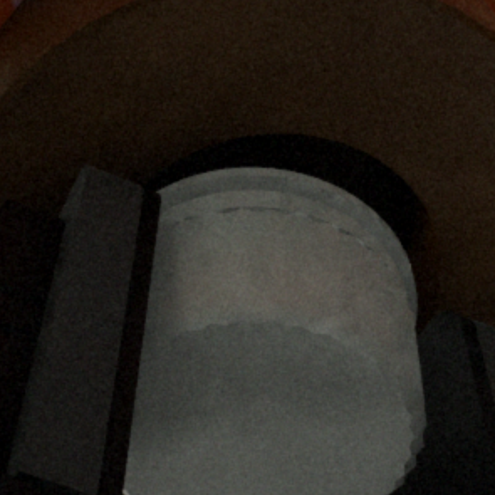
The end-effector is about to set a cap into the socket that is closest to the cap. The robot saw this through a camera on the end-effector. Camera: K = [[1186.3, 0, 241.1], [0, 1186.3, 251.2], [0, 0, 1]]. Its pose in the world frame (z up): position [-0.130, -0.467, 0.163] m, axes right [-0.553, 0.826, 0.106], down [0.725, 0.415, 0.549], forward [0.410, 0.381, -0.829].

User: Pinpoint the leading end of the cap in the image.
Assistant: [254, 306]
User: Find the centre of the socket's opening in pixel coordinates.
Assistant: [271, 288]
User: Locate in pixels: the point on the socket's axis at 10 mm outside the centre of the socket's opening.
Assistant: [285, 351]
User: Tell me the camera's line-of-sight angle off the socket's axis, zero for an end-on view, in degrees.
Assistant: 36
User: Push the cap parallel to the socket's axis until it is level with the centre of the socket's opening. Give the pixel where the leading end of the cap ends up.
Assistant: [251, 293]
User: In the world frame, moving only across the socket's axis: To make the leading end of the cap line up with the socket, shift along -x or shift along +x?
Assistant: -x
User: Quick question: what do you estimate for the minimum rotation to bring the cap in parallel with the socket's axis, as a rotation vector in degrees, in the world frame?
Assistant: [-4, -5, 0]
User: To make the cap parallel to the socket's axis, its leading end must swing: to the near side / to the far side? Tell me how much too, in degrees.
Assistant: 1 degree to the far side
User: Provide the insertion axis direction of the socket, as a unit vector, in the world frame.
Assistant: [0.00, 0.00, -1.00]
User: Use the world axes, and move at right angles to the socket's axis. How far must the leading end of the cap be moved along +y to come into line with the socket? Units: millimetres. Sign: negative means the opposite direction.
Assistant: 1.4
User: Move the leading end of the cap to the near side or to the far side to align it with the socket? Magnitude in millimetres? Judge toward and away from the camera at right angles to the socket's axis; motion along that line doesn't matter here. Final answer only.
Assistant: 0.0 mm
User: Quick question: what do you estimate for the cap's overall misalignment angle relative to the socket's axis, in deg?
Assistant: 7
